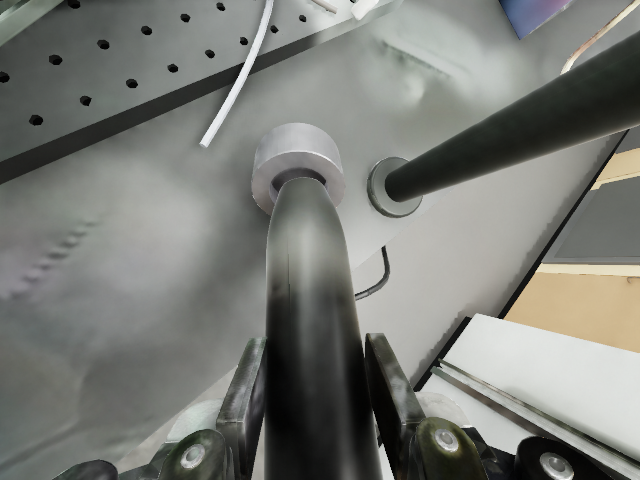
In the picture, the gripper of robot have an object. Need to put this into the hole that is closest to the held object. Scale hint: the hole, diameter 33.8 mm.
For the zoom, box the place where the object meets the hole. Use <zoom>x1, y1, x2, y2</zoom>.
<zoom>90, 50, 470, 430</zoom>
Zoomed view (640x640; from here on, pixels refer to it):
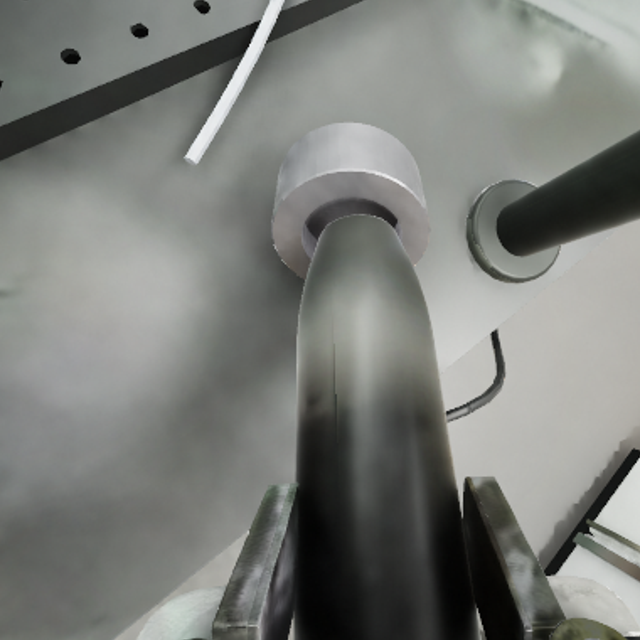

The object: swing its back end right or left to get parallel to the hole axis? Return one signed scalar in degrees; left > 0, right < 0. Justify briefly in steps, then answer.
Leading end at (358, 237)
50 mm back along its center line: (368, 384)
If it were straight, that would be at (364, 369)
The difference has a component of 3.8 px right
At about 3.8 px/mm, that's 3.8 / 3.8 = 1.0 mm
Its back end leans asin(1.0 / 50) = 1° that way, so its leading end points left
=> 1

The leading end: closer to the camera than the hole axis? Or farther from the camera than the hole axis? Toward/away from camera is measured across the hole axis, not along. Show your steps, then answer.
Leading end at (358, 237), hole at (352, 239)
Gap along the axis ≈ 2.7 mm
Pushed straight in, it lands at (357, 231)
Its miss has a component of 7.9 px closer to the camera
Scale that way ≈ 2.31 px/mm
Offset = 7.9 / 2.31 = 3.4 mm
=> Closer

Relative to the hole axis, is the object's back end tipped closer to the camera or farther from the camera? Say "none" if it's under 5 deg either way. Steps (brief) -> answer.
If it were straight, the object would be seen about 41° from end-on
It's seen about 52° from end-on
Its back end leans 52 - 41 = 11° farther from the camera, so its leading end points closer to the camera
=> Farther
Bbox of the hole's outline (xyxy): [301, 197, 402, 274]
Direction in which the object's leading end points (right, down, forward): [-0.09, -0.89, 0.44]
